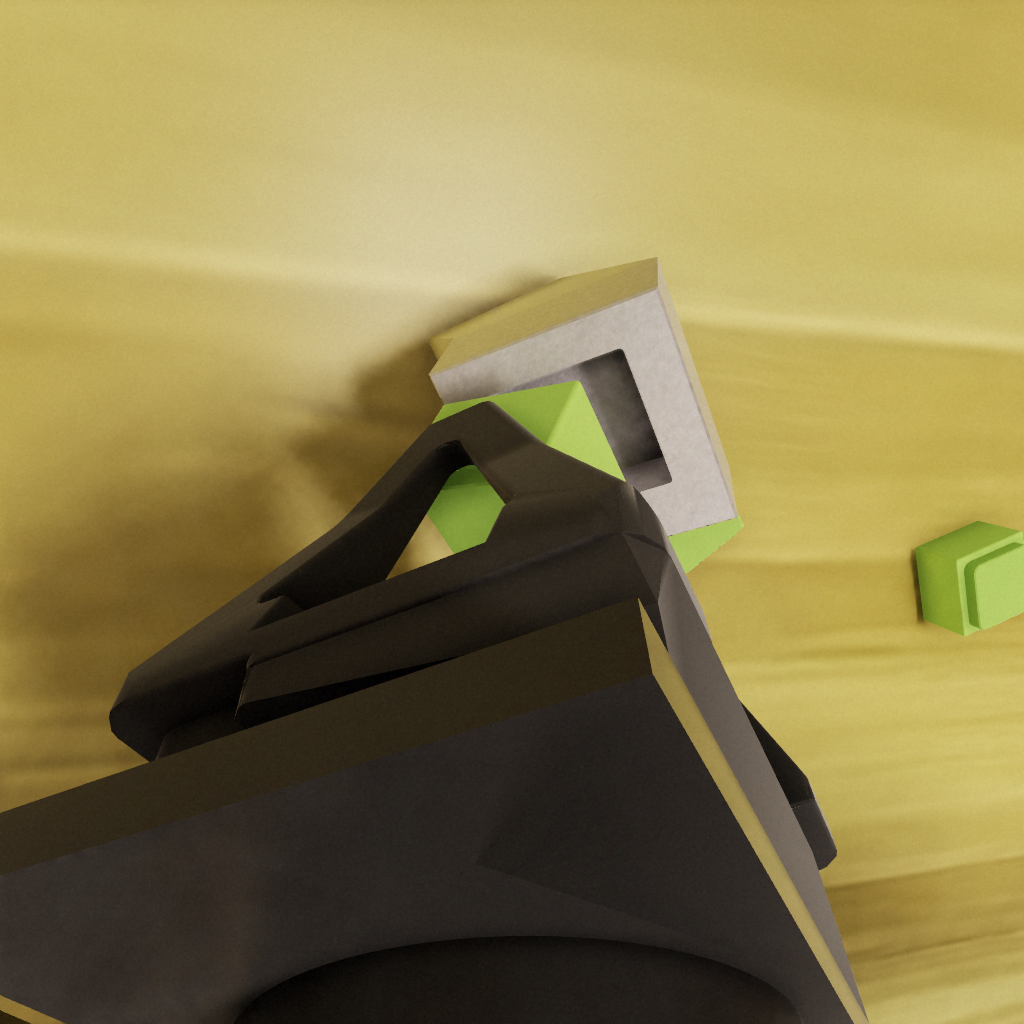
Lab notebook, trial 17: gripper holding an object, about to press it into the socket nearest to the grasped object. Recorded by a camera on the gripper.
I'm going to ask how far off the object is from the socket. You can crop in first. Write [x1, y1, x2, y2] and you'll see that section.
[340, 270, 740, 670]
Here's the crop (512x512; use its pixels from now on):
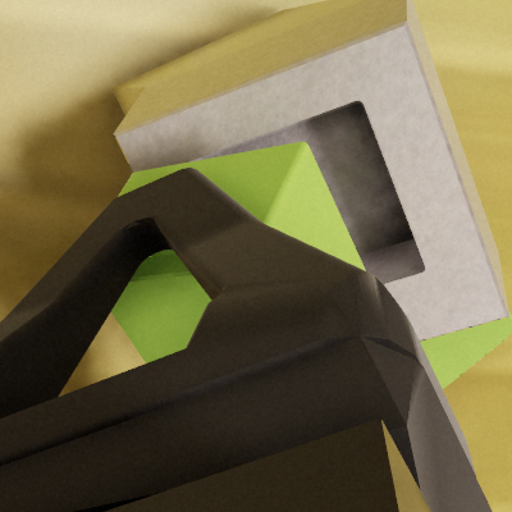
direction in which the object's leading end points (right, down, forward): [0.34, -0.70, 0.63]

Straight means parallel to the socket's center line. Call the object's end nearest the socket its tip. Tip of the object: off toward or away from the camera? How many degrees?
Toward, 18°

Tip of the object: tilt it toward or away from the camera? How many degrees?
Away, 18°

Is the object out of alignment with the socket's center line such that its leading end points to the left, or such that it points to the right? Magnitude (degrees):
right, 8°

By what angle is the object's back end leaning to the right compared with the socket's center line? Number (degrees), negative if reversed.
-8
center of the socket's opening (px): (303, 219)

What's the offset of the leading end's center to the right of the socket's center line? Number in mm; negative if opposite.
-7.1
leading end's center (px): (255, 235)
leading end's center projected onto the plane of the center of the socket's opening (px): (266, 195)

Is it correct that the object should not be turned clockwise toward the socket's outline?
Yes

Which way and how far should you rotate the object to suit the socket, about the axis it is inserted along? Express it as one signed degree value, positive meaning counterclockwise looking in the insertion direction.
+2°

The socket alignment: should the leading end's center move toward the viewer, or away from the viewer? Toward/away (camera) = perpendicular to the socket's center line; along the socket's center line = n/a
away

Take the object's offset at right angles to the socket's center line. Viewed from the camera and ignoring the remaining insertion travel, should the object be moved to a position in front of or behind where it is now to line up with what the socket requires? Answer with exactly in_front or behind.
behind
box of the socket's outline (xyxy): [177, 98, 426, 323]
